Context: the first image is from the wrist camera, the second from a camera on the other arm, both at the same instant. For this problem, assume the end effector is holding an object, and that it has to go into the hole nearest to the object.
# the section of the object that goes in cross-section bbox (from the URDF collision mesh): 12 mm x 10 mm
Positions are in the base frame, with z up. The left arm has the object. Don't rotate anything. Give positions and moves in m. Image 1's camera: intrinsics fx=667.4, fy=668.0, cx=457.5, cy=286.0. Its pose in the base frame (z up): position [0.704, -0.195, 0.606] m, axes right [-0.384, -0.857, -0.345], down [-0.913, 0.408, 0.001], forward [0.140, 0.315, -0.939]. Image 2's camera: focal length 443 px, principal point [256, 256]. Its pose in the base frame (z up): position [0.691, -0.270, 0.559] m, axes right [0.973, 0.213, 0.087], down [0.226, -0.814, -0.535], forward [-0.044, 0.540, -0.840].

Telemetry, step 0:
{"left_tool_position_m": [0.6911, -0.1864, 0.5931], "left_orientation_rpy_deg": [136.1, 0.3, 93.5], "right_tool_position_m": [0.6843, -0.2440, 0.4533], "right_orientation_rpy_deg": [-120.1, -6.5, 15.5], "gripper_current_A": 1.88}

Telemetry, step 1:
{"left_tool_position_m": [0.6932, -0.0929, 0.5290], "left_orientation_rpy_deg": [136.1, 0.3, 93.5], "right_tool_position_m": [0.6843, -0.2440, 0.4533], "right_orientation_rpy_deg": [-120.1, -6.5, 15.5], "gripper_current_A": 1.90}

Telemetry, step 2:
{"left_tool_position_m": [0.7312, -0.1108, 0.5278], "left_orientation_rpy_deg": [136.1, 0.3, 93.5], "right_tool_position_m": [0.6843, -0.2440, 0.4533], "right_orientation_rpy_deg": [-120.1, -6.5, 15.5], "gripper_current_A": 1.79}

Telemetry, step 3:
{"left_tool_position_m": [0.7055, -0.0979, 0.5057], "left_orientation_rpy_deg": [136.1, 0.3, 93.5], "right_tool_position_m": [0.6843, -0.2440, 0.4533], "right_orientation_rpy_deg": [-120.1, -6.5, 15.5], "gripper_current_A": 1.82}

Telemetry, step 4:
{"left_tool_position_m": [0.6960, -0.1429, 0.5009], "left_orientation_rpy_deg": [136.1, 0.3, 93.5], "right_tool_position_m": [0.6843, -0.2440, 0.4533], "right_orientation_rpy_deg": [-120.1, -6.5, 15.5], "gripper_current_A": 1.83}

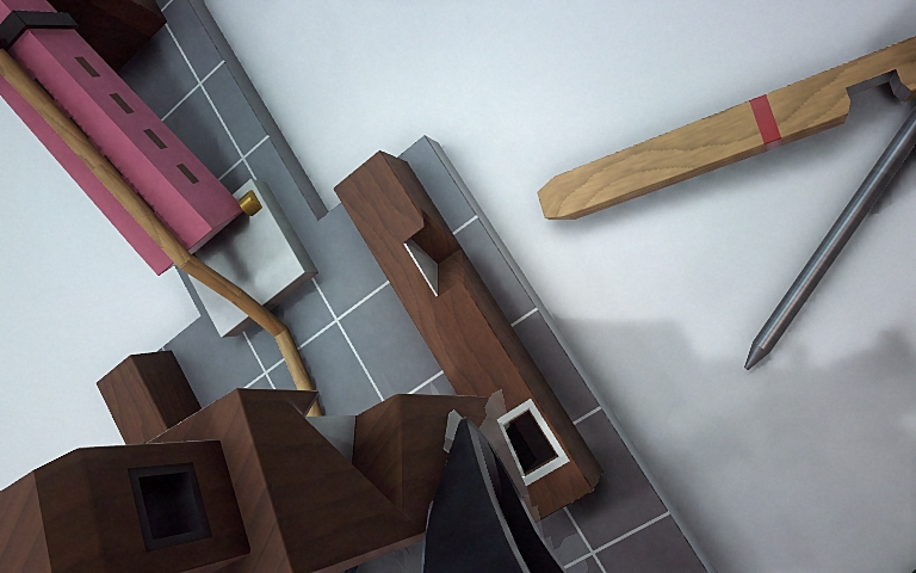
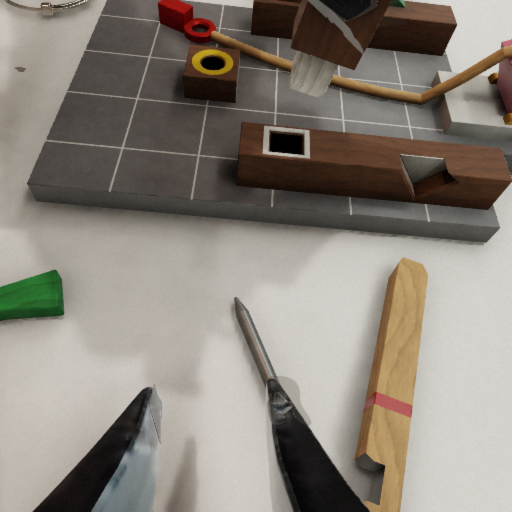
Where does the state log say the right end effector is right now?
[0.6843, -0.2440, 0.4533]
